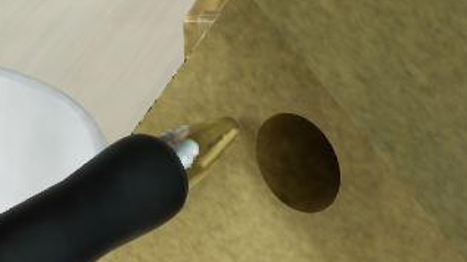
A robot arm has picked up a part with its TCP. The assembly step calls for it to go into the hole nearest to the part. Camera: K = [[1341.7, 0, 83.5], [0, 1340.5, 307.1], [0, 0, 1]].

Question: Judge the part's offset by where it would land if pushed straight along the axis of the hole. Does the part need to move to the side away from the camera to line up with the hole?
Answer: No
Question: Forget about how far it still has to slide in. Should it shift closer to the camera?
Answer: Yes
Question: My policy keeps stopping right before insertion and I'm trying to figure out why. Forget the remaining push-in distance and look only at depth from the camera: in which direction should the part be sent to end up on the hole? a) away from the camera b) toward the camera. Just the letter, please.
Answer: b
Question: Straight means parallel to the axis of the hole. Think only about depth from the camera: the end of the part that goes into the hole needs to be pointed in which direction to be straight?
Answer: Away from the camera
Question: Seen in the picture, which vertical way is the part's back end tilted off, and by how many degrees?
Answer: Down, 2.6°
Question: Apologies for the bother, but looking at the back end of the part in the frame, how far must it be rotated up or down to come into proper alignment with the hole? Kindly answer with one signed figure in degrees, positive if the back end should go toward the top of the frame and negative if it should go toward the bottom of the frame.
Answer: +2.6°
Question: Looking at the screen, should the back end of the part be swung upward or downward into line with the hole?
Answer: upward
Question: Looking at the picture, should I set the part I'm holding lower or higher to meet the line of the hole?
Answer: lower
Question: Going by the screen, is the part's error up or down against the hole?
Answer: The error is up on the screen.
